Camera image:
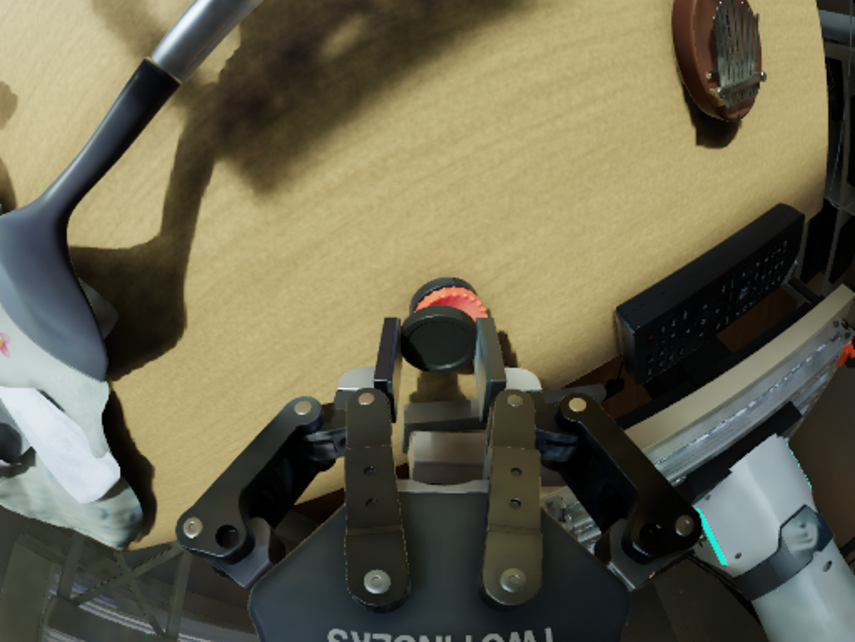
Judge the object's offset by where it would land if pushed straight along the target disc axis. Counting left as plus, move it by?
-6.2 mm
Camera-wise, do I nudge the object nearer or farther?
farther
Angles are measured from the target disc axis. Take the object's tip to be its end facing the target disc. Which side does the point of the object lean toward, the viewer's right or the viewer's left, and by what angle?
The viewer's right, 12°
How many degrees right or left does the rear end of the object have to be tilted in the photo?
12° right.
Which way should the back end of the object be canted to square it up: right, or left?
It should be canted right.
